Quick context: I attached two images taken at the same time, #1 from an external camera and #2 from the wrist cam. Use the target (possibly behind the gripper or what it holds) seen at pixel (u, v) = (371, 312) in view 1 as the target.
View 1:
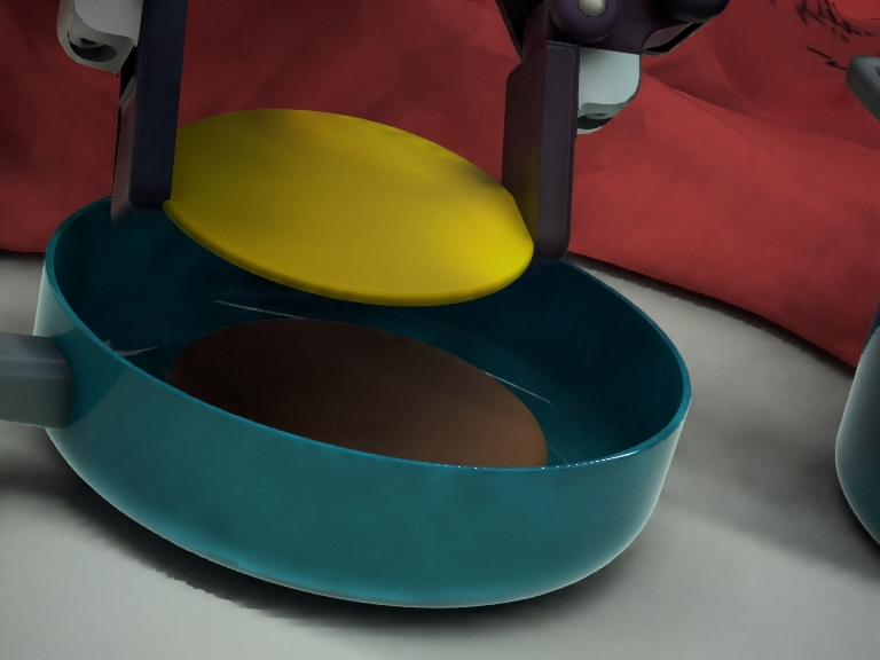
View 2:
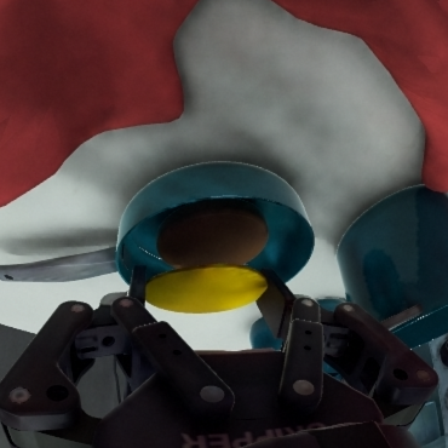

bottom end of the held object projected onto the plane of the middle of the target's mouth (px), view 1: (321, 299)
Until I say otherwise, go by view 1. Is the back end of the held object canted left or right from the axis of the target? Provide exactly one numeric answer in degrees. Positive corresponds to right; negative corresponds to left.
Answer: +1
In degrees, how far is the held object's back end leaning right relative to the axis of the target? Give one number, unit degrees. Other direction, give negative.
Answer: +1
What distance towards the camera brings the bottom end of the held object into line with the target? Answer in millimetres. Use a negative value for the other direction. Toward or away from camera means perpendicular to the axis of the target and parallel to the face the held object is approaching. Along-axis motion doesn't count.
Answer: +0.6
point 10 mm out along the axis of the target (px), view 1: (384, 260)
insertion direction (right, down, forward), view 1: [-0.23, 0.89, 0.39]
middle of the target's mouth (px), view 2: (216, 264)
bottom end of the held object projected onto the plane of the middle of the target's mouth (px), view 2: (202, 262)
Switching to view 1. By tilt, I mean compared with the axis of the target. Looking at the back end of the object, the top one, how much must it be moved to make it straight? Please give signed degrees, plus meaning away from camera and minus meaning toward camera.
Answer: +5°
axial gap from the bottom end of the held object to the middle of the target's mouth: 17.2 mm
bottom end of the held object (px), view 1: (342, 208)
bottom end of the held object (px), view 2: (204, 290)
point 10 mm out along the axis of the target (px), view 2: (217, 280)
